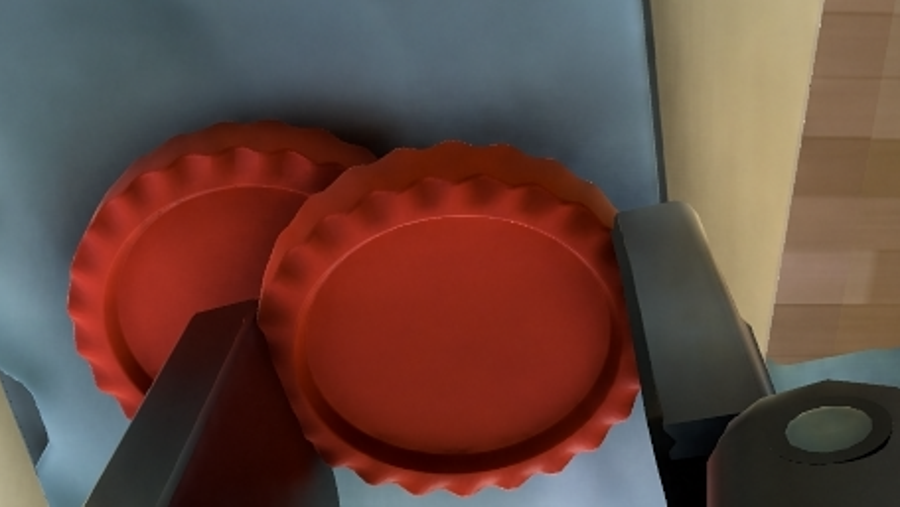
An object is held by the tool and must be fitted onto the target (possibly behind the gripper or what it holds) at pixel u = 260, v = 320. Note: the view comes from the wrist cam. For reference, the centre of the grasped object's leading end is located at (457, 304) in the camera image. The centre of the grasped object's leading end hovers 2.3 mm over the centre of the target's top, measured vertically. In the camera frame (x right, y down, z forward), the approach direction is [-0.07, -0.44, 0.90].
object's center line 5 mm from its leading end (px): (459, 342)
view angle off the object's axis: 37°
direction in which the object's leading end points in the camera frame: [-0.09, -0.50, 0.86]
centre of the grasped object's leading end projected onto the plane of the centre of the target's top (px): (457, 289)
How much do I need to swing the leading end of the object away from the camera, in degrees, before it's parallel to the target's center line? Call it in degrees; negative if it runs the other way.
4
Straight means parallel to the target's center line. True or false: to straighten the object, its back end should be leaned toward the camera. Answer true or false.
true
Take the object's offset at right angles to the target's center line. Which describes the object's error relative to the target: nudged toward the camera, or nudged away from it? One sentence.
It's nudged toward the camera.
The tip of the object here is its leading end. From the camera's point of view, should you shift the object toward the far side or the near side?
The far side
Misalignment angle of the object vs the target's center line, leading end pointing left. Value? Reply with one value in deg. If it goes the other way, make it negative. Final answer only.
2
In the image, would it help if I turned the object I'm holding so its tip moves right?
Yes
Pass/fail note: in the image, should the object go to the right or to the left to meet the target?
To the left
